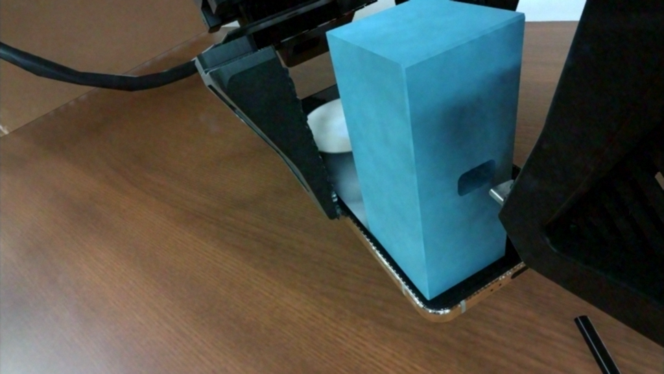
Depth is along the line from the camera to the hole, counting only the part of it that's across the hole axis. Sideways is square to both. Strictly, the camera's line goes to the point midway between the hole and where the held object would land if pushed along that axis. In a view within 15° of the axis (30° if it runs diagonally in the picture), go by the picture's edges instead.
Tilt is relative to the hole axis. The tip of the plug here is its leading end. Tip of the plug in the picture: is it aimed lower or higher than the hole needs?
higher
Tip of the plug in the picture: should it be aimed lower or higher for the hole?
lower
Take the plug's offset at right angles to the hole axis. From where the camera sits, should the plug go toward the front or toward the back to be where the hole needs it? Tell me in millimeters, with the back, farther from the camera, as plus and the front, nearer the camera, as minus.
+1 mm
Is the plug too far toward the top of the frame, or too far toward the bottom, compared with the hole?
Too far toward the top
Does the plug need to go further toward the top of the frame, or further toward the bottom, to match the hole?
Further toward the bottom
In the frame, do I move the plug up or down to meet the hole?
down
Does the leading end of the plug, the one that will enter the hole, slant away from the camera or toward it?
toward
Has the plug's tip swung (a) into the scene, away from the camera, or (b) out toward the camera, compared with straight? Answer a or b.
b
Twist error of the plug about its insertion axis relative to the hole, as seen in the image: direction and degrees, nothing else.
clockwise 10.0°
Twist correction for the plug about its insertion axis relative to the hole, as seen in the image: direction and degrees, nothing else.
counterclockwise 10.0°
